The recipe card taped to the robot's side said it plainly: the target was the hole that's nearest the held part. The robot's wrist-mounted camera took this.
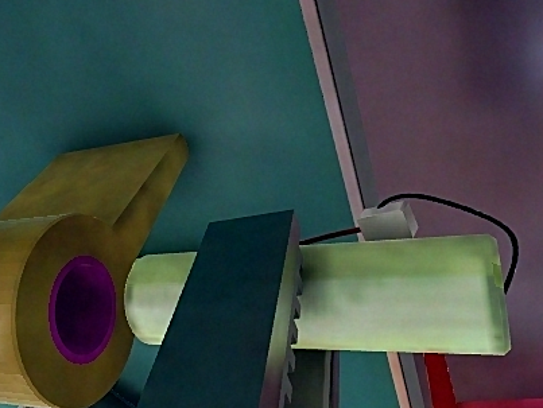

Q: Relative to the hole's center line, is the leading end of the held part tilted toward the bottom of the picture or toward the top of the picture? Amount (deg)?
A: down, 1°
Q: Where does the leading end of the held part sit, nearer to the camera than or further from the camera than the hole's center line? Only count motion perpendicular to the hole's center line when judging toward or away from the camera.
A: further
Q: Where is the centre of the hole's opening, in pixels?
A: (85, 308)
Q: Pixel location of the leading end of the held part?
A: (144, 298)
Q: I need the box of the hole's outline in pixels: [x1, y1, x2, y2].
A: [54, 263, 111, 355]
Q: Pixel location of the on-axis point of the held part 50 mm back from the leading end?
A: (487, 293)
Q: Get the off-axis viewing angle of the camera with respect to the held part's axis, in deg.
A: 57°
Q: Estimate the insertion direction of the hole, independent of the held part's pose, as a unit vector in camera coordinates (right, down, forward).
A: [-0.87, 0.10, 0.49]
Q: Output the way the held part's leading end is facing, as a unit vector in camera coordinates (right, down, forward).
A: [-0.87, 0.11, 0.48]
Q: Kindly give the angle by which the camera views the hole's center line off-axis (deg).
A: 51°
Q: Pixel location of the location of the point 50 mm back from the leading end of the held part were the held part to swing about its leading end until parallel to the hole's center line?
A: (488, 297)
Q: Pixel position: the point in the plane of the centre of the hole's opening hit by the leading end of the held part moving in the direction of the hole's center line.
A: (96, 299)
